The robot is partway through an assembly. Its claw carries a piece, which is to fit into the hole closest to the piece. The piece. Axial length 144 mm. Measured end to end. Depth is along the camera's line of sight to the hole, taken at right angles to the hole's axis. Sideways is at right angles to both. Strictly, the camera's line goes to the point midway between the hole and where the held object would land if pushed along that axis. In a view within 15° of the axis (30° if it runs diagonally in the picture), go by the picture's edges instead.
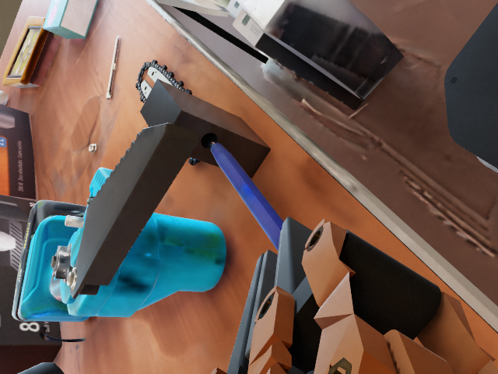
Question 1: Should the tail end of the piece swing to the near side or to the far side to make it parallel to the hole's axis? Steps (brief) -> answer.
If it were straight, the piece would be seen about 37° from end-on
It's seen about 32° from end-on
Its tail end leans 37 - 32 = 5° to the near side, so its leading end points to the far side
Answer: Far side
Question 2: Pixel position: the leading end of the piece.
(211, 142)
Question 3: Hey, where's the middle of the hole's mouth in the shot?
(209, 140)
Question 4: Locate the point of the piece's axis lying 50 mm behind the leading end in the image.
(245, 184)
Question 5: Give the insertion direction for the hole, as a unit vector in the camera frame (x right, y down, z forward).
[-0.44, -0.56, 0.70]
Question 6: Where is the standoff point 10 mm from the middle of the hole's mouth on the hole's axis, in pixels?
(215, 148)
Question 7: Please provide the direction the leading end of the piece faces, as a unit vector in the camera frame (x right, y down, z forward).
[-0.40, -0.50, 0.77]
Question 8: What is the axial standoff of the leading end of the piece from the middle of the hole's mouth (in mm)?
3.5 mm
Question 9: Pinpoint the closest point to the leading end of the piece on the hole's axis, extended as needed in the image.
(211, 143)
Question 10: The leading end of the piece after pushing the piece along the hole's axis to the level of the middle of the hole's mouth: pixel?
(209, 139)
